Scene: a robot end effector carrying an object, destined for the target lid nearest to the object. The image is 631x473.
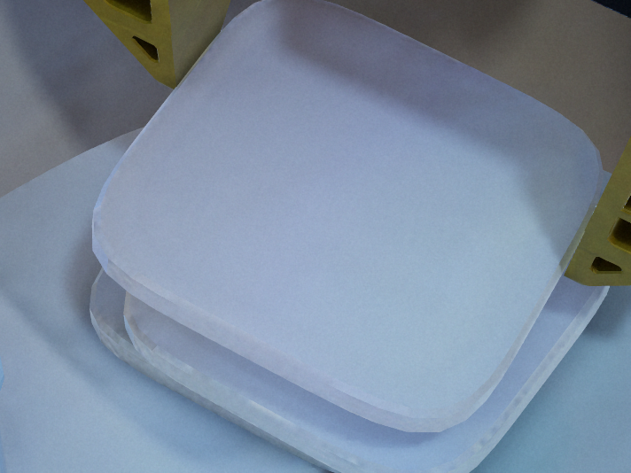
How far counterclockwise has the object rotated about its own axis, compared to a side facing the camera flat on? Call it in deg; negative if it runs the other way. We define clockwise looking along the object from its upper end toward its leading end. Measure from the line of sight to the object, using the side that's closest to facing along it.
-15

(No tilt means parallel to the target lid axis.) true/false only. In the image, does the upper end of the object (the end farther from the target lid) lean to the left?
false

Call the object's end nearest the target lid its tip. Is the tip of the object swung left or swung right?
It's swung left.

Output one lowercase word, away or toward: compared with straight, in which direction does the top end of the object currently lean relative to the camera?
toward

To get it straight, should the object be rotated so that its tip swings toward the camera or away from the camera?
Toward the camera

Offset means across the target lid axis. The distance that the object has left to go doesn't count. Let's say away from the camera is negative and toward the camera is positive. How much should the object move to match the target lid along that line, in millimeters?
-5.6 mm

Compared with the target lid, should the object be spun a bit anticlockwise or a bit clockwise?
clockwise

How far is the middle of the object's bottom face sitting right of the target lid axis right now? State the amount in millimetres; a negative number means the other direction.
-4.0

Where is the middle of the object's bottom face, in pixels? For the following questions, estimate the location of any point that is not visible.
(351, 207)

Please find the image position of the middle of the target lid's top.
(372, 270)

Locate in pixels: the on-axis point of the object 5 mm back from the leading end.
(355, 190)

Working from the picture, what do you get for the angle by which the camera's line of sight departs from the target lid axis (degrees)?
40

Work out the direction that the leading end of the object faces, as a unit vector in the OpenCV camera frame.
[-0.13, 0.59, 0.80]

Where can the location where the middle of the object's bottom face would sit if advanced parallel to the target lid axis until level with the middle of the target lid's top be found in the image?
(351, 292)

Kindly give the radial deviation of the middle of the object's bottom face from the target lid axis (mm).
6.9
